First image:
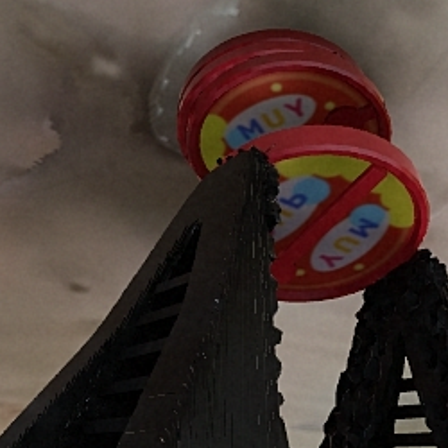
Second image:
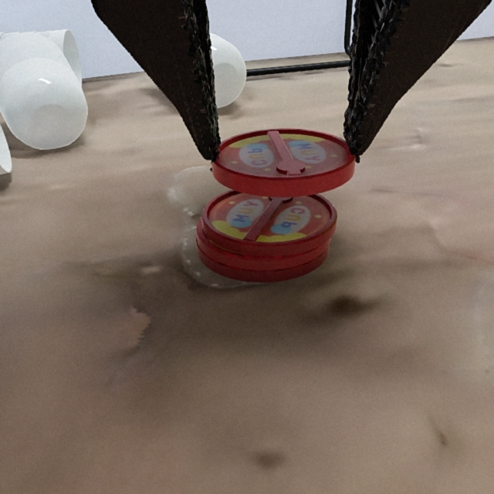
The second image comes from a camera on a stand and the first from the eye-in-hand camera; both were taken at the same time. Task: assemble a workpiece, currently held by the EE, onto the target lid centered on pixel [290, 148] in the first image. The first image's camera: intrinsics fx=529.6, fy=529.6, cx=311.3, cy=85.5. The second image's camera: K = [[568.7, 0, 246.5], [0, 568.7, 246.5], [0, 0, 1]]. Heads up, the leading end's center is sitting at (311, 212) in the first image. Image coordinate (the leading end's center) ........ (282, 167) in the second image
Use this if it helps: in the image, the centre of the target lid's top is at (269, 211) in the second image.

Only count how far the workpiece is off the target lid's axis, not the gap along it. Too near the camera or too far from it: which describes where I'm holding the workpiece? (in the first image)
Too far from it.
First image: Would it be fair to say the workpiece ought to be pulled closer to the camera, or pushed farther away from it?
pulled
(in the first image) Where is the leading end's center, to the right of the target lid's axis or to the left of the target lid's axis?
right
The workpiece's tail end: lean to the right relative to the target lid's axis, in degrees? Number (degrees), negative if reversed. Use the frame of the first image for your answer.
0
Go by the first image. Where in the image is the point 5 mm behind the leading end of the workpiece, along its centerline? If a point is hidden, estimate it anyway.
(313, 230)
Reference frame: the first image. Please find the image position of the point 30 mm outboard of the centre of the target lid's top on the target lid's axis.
(300, 252)
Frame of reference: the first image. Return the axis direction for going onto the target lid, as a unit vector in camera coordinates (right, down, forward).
[-0.10, -0.59, 0.80]
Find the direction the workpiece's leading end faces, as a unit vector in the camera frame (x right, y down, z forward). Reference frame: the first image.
[-0.10, -0.58, 0.81]
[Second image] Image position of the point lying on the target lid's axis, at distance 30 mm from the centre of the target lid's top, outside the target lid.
(268, 132)
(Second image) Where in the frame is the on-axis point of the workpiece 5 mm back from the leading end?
(282, 154)
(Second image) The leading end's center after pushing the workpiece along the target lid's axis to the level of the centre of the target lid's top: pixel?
(282, 211)
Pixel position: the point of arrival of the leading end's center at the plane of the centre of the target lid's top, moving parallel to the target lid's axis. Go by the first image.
(304, 157)
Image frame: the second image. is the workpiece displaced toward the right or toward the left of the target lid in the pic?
toward the right
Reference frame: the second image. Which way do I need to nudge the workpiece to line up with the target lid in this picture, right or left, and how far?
Left, 4.9 mm
